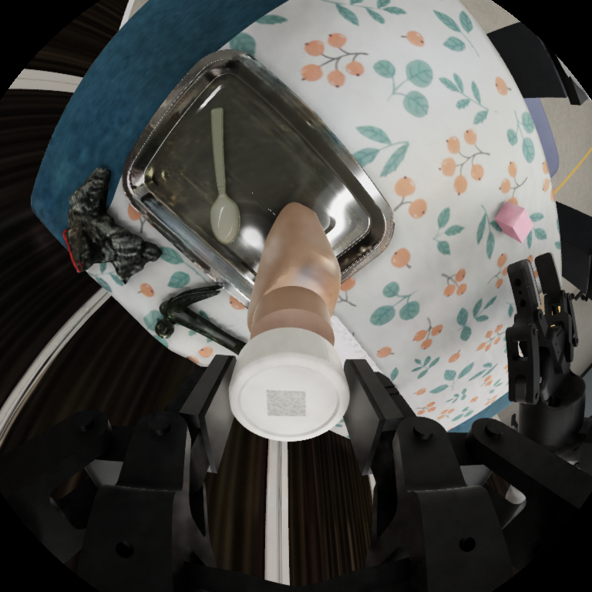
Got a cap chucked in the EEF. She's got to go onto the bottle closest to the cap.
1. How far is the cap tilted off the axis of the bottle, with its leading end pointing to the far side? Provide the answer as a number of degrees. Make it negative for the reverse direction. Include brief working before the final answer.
If it were straight, the cap would be seen about 50° from end-on
It's seen about 37° from end-on
Its back end leans 50 - 37 = 13° to the near side, so its leading end points to the far side
Answer: 13
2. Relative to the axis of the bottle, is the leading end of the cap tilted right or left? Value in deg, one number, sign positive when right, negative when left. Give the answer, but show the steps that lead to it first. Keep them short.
Leading end at [288, 374]
10 mm back along its center line: [288, 391]
If it were straight, that would be at [288, 395]
The difference has a component of 0.0 px right
At about 2.81 px/mm, that's 0.0 / 2.81 = 0.0 mm
Its back end leans asin(0.0 / 10) = 0° that way
Answer: 0
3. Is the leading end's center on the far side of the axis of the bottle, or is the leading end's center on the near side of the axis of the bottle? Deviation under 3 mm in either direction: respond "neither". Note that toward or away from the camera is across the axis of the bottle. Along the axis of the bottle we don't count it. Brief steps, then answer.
Leading end at [288, 374], bottle at [292, 343]
Gap along the axis ≈ 15.9 mm
Pushed straight on, it lands at [288, 346]
Its miss has a component of 2.6 px to the far side
Scale that way ≈ 1.67 px/mm
Offset = 2.6 / 1.67 = 1.6 mm
Answer: neither
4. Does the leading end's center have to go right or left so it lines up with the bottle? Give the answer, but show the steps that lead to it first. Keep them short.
Leading end at [288, 374], bottle at [292, 343]
Gap along the axis ≈ 15.9 mm
Pushed straight on, it lands at [288, 346]
Its miss has a component of 4.0 px left
Scale that way ≈ 2.31 px/mm
Offset = 4.0 / 2.31 = 1.7 mm
Answer: Right
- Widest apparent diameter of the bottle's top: 85 px
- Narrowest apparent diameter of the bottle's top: 62 px
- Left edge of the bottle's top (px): [249, 343]
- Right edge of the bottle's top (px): [335, 342]
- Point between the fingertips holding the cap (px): [290, 388]
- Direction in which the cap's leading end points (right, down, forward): [-0.03, -0.32, 0.95]
